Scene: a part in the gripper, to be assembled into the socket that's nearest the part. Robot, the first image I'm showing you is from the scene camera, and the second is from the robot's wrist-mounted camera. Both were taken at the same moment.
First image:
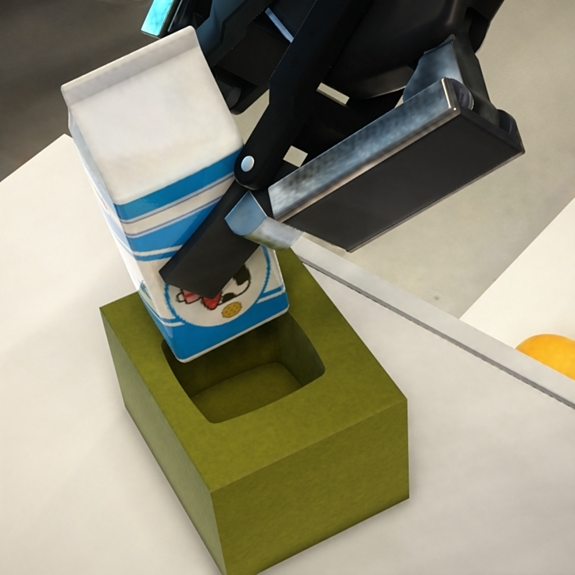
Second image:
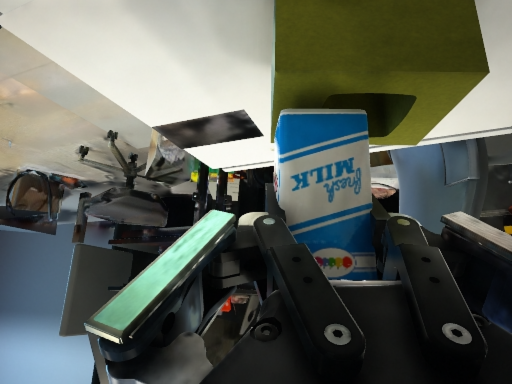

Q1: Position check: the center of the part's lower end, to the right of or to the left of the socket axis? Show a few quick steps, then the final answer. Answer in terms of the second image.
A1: Leading end at [315, 124], socket at [360, 118]
Gap along the axis ≈ 4.6 mm
Pushed straight in, it lands at [315, 116]
Its miss has a component of 45.2 px to the left
Scale that way ≈ 2.07 px/mm
Offset = 45.2 / 2.07 = 21.8 mm
Final answer: Left
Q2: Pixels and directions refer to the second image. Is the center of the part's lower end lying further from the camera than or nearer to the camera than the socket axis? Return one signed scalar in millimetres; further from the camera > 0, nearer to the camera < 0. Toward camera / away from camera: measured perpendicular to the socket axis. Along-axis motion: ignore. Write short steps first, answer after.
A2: The second image: leading end at [315, 124], socket at [360, 118]
The first image: leading end at [213, 299], socket at [242, 356]
Let g be the gap along the axis, d the offset away from the second image's camera, and s the offset to the right in the second image
s ≈ -21.8 mm
In the second image it looks 0.0 mm out along the axis: 0.88 g + 0.48 d + 0.03 s = 0.0
In the first image it looks -6.4 mm across the axis (right is positive): -0.83 d + 0.55 s = -6.4
Solving: g = 4.4 mm, d = -6.7 mm
Final answer: -6.7
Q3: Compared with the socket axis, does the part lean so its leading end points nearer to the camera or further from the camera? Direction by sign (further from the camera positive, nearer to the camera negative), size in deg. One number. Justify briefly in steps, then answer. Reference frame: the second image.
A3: Leading end at [315, 124]
50 mm back along its center line: [319, 225]
If it were straight, that would be at [318, 223]
The difference has a component of 3.0 px further from the camera
At about 0.48 px/mm, that's 3.0 / 0.48 = 6.2 mm
Its back end leans asin(6.2 / 50) = 7° that way, so its leading end points nearer to the camera
Final answer: -7
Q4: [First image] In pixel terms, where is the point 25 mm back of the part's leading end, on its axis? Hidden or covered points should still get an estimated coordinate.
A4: [195, 250]
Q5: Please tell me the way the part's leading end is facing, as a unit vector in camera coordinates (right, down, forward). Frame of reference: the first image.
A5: [0.17, 0.61, 0.77]
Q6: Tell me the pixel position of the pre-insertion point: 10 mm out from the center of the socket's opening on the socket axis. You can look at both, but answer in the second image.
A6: [362, 136]
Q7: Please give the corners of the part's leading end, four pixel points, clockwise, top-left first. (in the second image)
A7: [280, 107], [367, 107], [343, 137], [274, 137]
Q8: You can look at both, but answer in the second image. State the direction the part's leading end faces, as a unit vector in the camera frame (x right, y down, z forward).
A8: [0.00, -0.98, 0.18]
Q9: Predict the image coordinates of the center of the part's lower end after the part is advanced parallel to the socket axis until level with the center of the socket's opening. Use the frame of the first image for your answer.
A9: [214, 309]
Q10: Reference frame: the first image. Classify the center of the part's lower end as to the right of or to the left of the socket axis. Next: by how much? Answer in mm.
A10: 6.1 mm left
